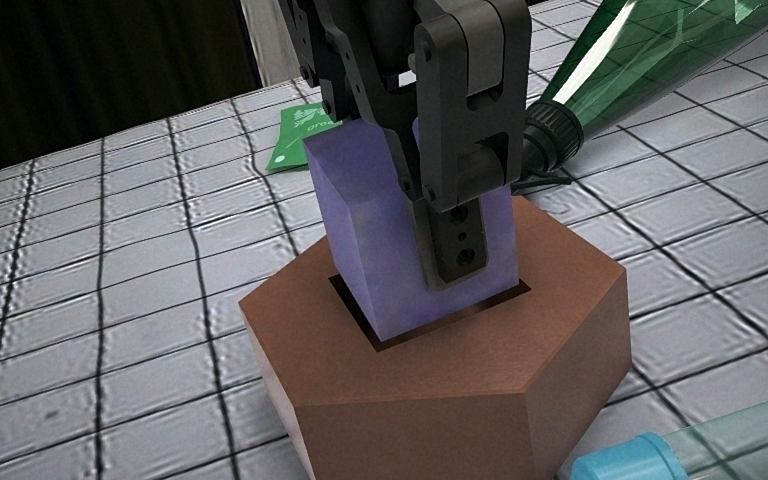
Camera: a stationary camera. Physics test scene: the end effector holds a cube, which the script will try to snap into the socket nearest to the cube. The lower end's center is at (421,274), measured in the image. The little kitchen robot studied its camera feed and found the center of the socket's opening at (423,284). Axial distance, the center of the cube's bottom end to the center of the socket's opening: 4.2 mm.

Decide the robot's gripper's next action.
Swing the cube's back end 7 degrees away from the viewer, pivoting on its lower end. Then slide it straight in.
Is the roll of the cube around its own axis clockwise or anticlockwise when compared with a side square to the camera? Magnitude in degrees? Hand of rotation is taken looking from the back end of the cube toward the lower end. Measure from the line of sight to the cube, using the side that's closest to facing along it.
anticlockwise, 19 degrees
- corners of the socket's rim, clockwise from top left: (323,279), (460,227), (533,289), (378,353)
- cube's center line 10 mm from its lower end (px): (416,252)
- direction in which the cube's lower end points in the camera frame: [0.17, 0.79, 0.58]
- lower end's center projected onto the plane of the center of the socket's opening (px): (423,284)
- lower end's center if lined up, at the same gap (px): (421,274)
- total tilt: 7 degrees
